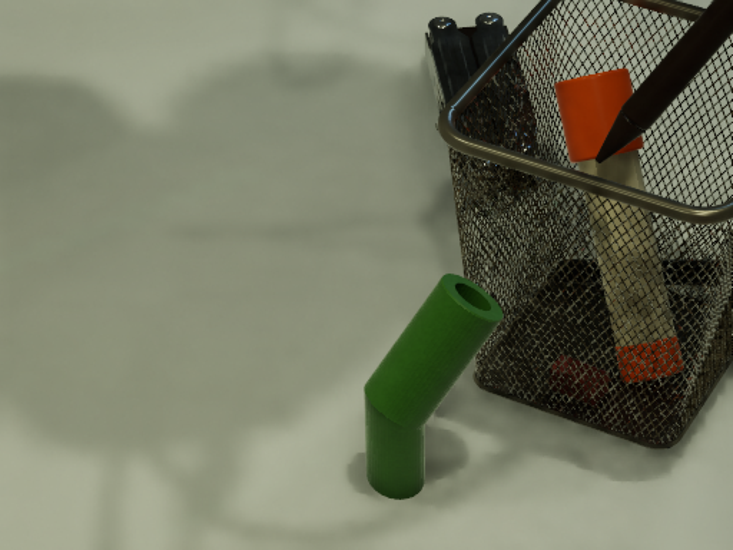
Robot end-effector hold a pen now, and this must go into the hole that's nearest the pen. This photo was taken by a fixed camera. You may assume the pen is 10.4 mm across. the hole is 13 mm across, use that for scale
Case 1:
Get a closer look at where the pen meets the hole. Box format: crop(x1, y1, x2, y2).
crop(343, 10, 733, 400)
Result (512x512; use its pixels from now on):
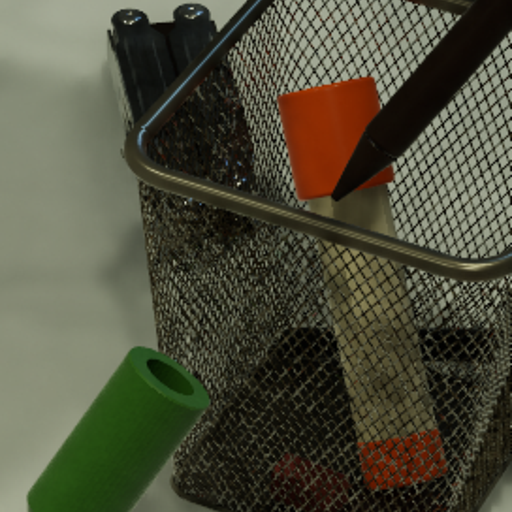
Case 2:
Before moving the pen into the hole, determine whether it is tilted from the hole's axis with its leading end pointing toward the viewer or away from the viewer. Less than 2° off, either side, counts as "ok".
Toward
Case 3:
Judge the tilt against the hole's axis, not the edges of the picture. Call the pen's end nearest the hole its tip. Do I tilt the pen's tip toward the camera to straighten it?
No.
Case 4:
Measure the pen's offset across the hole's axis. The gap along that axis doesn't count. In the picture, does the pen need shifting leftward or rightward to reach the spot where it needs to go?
It needs shifting leftward.
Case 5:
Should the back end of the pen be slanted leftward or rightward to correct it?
It should be slanted leftward.
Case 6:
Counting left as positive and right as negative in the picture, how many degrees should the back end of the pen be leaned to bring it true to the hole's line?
4.7°
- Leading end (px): (333, 199)
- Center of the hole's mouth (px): (170, 377)
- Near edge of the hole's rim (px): (164, 384)
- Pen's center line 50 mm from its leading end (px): (480, 30)
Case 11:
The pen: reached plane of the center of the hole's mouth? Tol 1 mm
No
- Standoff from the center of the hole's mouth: 56.0 mm
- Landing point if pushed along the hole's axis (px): (194, 389)
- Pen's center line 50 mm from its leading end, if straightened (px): (464, 20)
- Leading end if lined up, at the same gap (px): (308, 185)
